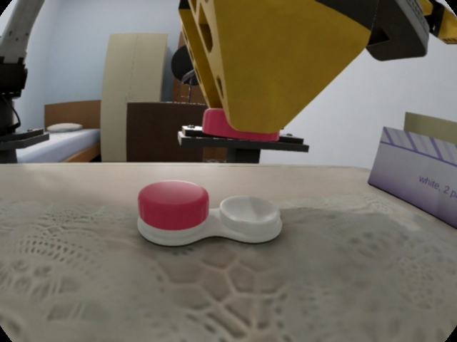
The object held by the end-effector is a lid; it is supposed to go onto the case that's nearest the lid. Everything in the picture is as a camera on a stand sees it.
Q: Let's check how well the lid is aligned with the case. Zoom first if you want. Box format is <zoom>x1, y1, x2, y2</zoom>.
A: <zoom>140, 110, 310, 280</zoom>
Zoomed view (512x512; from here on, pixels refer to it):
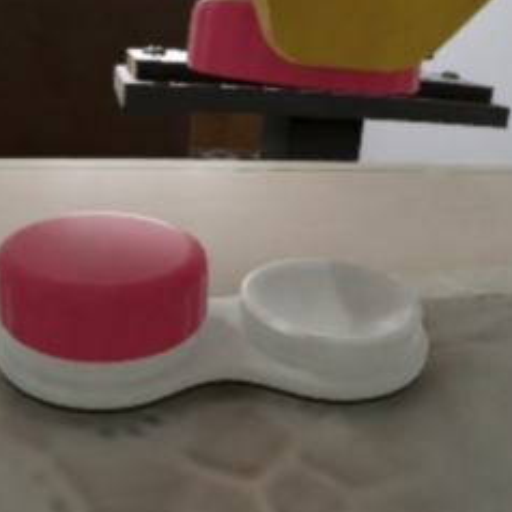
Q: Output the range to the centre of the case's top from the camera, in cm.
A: 8.2 cm
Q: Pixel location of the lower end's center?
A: x=302, y=75
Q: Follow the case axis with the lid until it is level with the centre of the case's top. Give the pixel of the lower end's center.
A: x=277, y=296
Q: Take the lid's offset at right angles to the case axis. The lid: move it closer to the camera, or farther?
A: Farther
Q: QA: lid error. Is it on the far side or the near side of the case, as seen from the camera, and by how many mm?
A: Near side, 2.9 mm
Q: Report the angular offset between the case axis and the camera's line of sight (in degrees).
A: 63
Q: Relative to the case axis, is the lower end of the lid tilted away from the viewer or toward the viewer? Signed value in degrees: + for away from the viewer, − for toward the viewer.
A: 0
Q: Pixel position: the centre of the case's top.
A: x=332, y=294
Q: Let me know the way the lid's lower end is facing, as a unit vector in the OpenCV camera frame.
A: [-0.10, 0.96, 0.27]
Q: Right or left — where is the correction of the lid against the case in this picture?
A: Right
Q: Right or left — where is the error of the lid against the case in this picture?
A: Left
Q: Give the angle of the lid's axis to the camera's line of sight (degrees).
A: 85
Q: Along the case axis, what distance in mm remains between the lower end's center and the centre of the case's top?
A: 30.3 mm
